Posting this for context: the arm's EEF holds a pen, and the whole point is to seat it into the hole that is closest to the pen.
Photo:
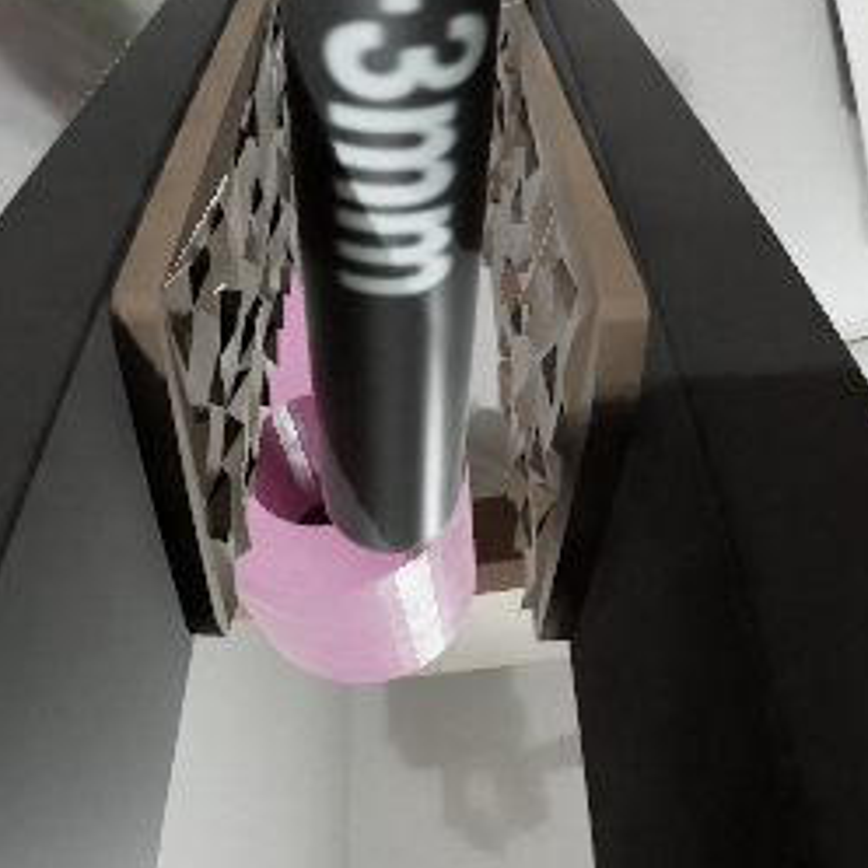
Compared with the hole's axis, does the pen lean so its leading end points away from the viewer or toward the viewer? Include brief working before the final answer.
Leading end at (391, 502)
50 mm back along its center line: (390, 163)
If it were straight, that would be at (324, 215)
The difference has a component of 37.6 px away from the viewer
At about 9.11 px/mm, that's 37.6 / 9.11 = 4.1 mm
Its rear end leans asin(4.1 / 50) = 5° that way, so its leading end points toward the viewer
So: Toward
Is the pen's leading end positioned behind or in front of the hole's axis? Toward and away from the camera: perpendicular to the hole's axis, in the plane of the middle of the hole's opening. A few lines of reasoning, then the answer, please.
Leading end at (391, 502), hole at (319, 456)
Gap along the axis ≈ 2.0 mm
Pushed straight in, it lands at (392, 509)
Its miss has a component of 70.8 px toward the viewer
Scale that way ≈ 7.15 px/mm
Offset = 70.8 / 7.15 = 9.9 mm
So: In front
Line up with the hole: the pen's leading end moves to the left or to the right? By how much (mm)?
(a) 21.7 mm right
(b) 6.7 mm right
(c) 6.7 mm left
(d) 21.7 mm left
c
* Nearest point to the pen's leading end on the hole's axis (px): (316, 449)
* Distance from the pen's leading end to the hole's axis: 12.0 mm
